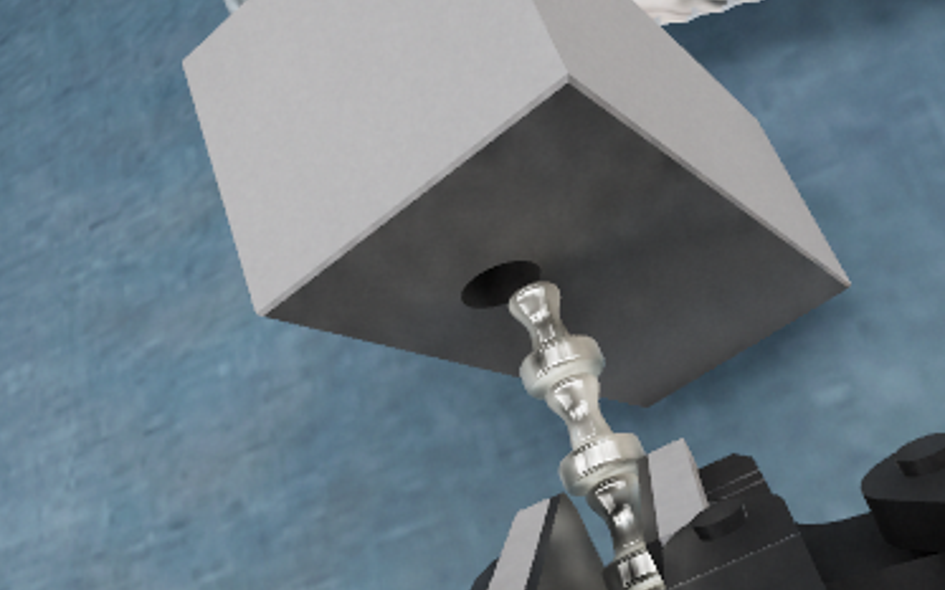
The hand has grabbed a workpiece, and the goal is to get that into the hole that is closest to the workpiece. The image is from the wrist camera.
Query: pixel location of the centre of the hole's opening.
(501, 285)
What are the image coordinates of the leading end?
(530, 290)
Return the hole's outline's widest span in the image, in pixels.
85
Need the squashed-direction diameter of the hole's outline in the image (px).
38
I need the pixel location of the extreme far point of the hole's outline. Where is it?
(509, 302)
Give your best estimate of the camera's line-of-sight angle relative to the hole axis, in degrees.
63
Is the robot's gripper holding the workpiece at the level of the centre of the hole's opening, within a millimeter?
No
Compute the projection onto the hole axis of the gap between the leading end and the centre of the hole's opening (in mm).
3
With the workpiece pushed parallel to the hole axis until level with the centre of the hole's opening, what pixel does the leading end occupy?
(523, 274)
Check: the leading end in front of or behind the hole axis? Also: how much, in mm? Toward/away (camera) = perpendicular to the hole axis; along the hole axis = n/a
1 mm in front
